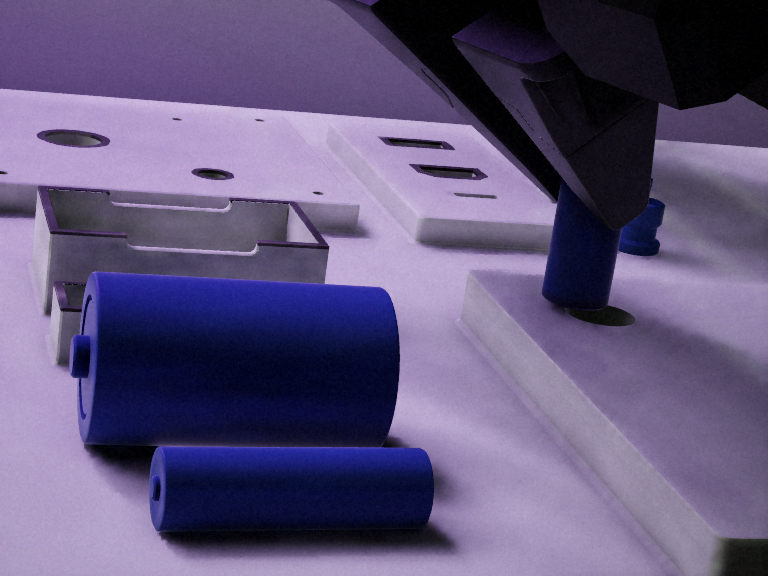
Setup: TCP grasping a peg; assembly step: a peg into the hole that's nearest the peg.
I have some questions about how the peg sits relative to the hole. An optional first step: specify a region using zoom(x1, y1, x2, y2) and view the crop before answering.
zoom(440, 110, 680, 350)
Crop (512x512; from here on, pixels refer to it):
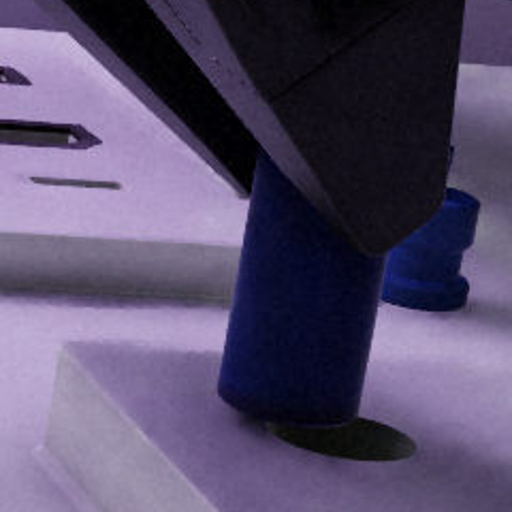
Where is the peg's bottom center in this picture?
(286, 405)
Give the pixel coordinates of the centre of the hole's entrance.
(341, 434)
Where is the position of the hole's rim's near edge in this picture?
(338, 457)
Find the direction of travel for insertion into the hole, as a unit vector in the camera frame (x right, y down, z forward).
[-0.13, 0.95, 0.30]
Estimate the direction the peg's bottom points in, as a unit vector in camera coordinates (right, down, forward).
[-0.14, 0.94, 0.30]
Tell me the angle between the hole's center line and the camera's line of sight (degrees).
73°
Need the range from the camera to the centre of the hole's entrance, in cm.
42.4 cm
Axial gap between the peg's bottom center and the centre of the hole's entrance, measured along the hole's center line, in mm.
1.6 mm
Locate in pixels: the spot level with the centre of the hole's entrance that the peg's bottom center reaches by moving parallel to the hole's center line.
(284, 418)
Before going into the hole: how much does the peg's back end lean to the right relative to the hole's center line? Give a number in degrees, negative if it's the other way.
0
